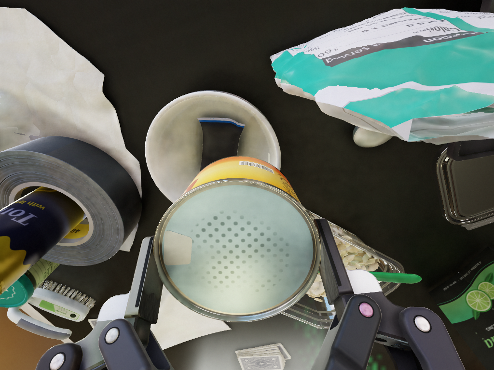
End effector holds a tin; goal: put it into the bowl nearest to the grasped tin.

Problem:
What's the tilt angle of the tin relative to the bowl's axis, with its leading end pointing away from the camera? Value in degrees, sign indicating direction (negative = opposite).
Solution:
+10

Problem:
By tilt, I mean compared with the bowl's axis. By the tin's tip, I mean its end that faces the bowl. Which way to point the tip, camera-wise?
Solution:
Toward the camera.

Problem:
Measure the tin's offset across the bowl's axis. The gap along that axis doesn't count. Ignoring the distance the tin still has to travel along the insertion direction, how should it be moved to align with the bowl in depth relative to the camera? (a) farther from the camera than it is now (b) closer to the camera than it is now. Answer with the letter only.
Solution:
b
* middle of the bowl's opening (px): (213, 164)
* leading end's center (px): (240, 209)
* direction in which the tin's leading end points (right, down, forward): [0.00, -0.32, 0.95]
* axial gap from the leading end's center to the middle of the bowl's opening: 35.2 mm
